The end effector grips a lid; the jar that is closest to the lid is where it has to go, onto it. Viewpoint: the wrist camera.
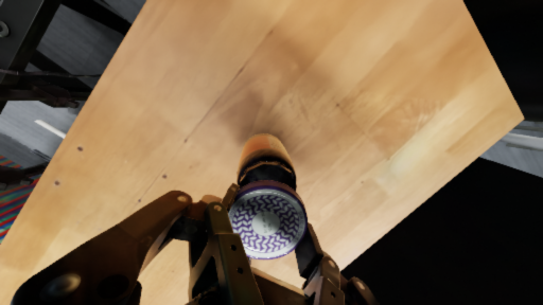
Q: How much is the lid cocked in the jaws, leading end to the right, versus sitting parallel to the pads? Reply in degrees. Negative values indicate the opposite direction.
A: 0
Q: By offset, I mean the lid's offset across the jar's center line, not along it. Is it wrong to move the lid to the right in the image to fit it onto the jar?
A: No
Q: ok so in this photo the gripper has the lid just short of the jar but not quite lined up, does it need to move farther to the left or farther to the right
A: farther to the right
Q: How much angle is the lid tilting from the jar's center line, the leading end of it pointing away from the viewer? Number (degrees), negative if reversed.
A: 5
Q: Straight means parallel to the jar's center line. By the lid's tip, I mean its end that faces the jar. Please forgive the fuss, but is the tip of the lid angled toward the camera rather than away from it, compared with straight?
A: No
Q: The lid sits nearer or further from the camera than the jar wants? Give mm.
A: Further, 3.4 mm.
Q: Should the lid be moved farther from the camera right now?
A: No
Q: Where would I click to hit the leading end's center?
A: x=266, y=217
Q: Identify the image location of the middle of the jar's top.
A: x=268, y=190
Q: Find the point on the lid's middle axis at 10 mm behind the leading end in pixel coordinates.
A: x=266, y=225
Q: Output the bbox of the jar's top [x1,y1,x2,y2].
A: [239, 164, 296, 214]
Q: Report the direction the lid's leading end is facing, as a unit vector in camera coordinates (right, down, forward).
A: [-0.03, -0.22, 0.98]
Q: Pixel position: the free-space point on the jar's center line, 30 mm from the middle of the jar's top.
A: x=270, y=208
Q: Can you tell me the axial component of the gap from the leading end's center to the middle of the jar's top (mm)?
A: 36.3 mm
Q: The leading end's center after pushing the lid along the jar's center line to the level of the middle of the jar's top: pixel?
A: x=264, y=194
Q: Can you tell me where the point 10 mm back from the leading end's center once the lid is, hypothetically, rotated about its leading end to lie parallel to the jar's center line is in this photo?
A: x=266, y=226
